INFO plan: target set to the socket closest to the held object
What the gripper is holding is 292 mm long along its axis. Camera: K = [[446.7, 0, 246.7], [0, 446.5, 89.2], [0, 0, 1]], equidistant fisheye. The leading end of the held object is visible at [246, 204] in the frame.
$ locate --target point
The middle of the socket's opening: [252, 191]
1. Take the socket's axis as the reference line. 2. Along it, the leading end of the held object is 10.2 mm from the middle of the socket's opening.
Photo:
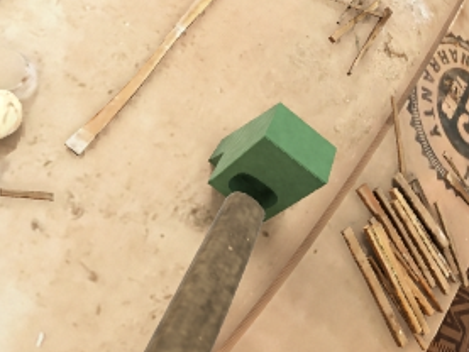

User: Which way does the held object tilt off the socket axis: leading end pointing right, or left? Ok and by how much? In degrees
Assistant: 0.1° left

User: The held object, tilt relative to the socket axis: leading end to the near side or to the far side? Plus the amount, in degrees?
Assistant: 9.2° to the far side

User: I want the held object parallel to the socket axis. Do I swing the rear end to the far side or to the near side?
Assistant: Far side

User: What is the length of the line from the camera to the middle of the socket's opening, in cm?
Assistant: 26.7 cm

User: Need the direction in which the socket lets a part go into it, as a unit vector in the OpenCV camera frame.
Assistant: [0.33, -0.56, 0.76]

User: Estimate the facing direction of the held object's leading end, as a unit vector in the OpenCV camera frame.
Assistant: [0.28, -0.44, 0.86]

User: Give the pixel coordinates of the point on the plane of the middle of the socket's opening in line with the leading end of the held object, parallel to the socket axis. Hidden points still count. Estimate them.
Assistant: [252, 192]
